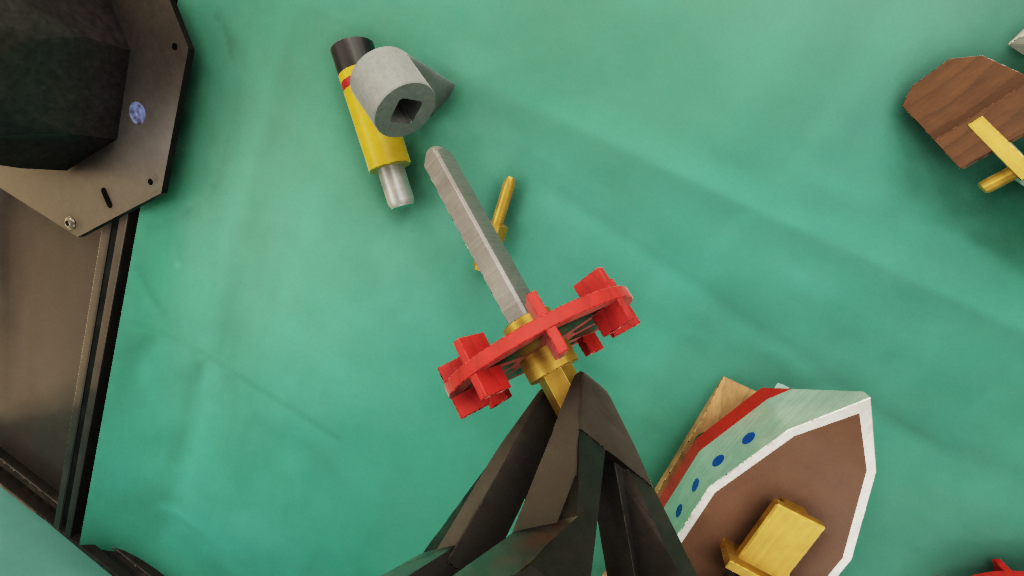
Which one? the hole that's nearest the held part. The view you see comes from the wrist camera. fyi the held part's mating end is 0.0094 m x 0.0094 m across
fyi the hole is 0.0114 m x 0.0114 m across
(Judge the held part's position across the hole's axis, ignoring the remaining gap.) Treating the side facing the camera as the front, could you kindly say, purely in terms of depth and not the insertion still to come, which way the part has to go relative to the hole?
Toward the front

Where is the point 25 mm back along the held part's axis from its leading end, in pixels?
[460, 201]

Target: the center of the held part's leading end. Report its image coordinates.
[433, 151]

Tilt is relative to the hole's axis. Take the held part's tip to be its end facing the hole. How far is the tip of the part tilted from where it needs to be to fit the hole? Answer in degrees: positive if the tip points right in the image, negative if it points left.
+5.2°

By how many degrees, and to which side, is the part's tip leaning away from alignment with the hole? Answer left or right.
5.2 degrees, right

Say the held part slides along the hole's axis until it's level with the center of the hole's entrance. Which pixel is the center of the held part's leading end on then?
[407, 114]

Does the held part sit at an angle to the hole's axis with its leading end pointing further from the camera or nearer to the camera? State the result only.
Further

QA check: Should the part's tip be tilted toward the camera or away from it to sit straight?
The tip should be tilted 4.4° toward the camera.

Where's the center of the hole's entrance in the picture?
[406, 111]

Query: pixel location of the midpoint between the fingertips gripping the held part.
[580, 395]

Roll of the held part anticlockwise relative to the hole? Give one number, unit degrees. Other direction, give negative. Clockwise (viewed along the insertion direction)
-2.8

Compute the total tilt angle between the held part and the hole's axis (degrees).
6.8
